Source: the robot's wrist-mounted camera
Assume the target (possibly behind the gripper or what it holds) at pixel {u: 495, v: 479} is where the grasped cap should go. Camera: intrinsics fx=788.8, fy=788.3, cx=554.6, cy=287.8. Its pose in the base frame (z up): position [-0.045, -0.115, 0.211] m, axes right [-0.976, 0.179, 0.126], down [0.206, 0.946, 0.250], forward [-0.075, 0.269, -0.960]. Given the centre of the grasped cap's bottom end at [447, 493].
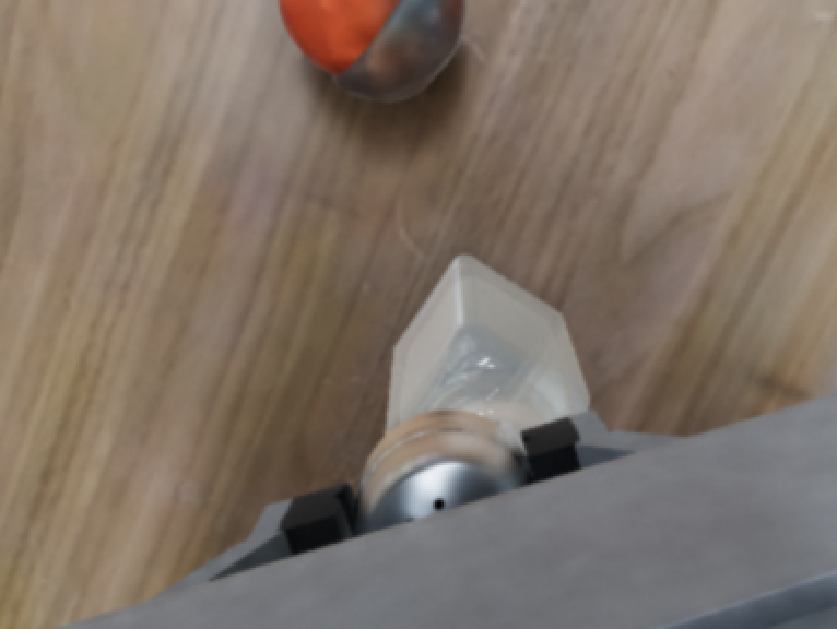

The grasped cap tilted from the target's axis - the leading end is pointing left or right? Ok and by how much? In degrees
Left, 1°
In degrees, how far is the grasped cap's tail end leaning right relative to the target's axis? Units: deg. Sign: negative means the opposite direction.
1
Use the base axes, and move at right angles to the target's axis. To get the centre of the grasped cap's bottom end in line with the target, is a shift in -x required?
Yes
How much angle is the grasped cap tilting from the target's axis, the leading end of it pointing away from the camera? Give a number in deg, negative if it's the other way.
7
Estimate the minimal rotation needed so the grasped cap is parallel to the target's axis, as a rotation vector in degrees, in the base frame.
[-7, 2, 0]
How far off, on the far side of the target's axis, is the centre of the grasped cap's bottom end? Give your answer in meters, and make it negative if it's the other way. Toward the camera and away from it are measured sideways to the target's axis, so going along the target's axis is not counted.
-0.0006
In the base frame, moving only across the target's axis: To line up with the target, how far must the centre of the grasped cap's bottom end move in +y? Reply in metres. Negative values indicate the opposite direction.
0.0021
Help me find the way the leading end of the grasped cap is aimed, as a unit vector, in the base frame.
[0.03, 0.12, -0.99]
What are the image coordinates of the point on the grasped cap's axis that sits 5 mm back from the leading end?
[448, 503]
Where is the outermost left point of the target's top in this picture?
[417, 485]
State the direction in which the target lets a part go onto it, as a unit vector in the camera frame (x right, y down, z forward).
[-0.13, -0.25, 0.96]
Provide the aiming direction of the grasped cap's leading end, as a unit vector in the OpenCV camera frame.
[-0.14, -0.12, 0.98]
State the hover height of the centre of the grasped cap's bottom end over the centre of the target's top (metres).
0.0050 m
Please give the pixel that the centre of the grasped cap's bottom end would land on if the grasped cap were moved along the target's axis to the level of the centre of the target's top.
[448, 480]
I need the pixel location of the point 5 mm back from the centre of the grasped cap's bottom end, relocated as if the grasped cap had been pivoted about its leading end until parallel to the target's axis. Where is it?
[447, 507]
